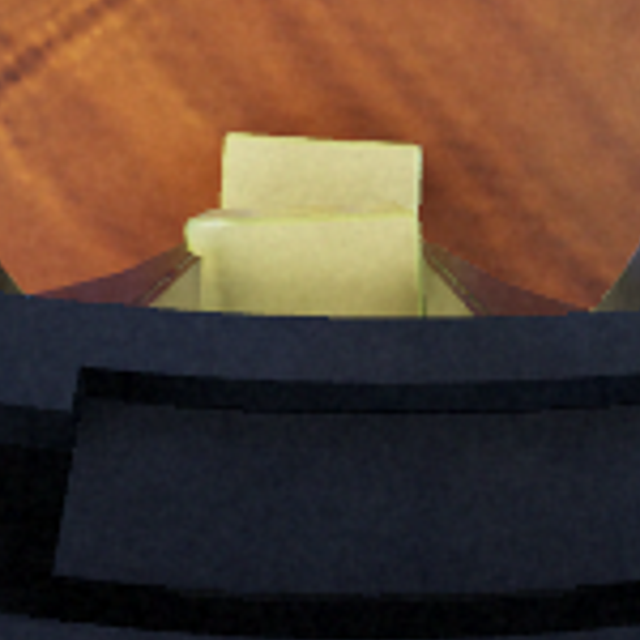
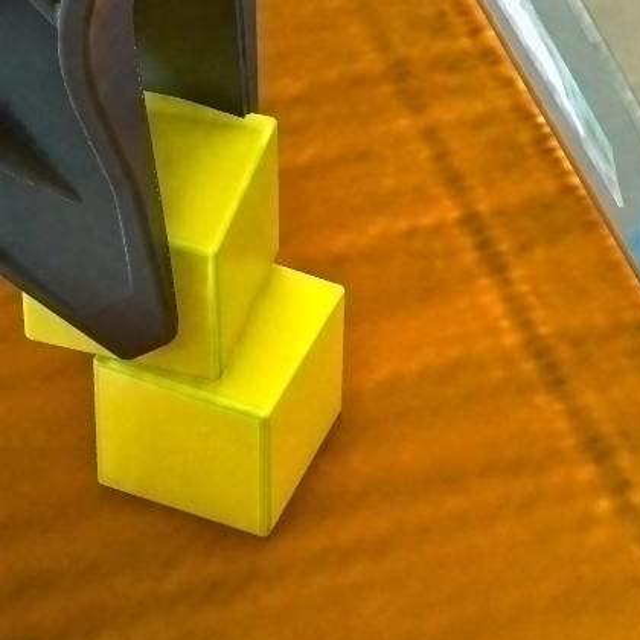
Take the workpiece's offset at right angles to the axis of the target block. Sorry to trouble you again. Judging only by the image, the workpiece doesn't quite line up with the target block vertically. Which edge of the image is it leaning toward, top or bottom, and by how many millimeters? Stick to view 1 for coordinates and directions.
Bottom, 11.1 mm
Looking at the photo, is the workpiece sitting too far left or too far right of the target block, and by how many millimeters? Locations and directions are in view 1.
Too far left, 0.7 mm
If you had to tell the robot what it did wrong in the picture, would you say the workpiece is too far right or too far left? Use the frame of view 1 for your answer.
I'd say it's too far left.
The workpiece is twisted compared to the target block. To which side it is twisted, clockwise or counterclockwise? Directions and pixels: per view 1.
Counterclockwise
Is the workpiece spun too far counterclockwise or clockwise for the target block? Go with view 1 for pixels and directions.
Counterclockwise
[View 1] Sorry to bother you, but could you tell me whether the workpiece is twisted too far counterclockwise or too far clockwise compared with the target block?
Counterclockwise
